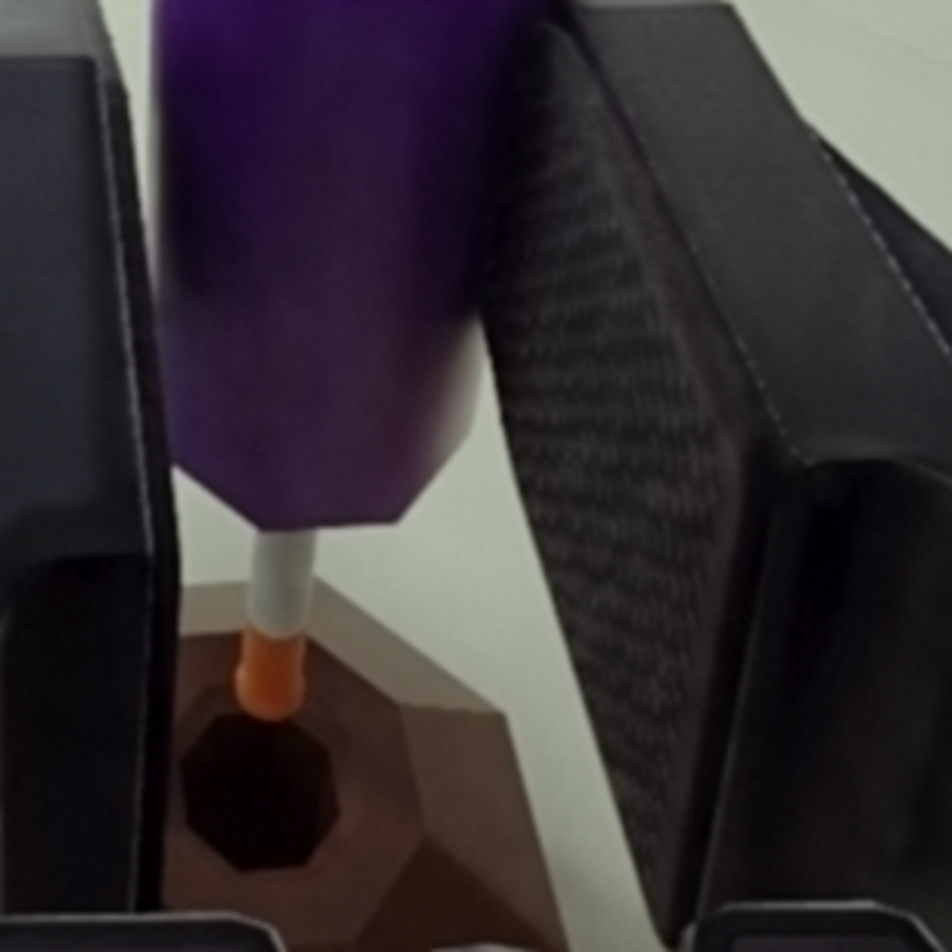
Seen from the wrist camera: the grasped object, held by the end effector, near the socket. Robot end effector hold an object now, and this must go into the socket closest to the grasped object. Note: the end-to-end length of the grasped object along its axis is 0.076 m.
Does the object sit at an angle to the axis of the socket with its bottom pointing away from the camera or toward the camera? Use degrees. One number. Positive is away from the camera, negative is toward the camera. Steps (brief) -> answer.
Bottom at [267, 700]
50 mm back along its center line: [319, 232]
If it were straight, that would be at [321, 221]
The difference has a component of 10.8 px toward the camera
At about 14.34 px/mm, that's 10.8 / 14.34 = 0.8 mm
Its tail end leans asin(0.8 / 50) = 1° that way, so its bottom points away from the camera
Answer: +1
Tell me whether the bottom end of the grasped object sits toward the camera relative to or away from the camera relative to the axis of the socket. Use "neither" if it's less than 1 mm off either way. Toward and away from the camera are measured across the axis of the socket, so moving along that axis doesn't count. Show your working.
Bottom at [267, 700], socket at [260, 778]
Gap along the axis ≈ 7.1 mm
Pushed straight in, it lands at [261, 751]
Its miss has a component of 26.9 px away from the camera
Scale that way ≈ 14.0 px/mm
Offset = 26.9 / 14.0 = 1.9 mm
Answer: away
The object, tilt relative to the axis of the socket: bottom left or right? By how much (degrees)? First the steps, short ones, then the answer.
Bottom at [267, 700]
50 mm back along its center line: [319, 232]
If it were straight, that would be at [321, 221]
The difference has a component of 0.4 px left
At about 18.86 px/mm, that's 0.4 / 18.86 = 0.0 mm
Its tail end leans asin(0.0 / 50) = 0° that way
Answer: 0°
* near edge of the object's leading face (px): [264, 731]
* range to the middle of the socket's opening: 14.9 cm
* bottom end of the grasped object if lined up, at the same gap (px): [266, 727]
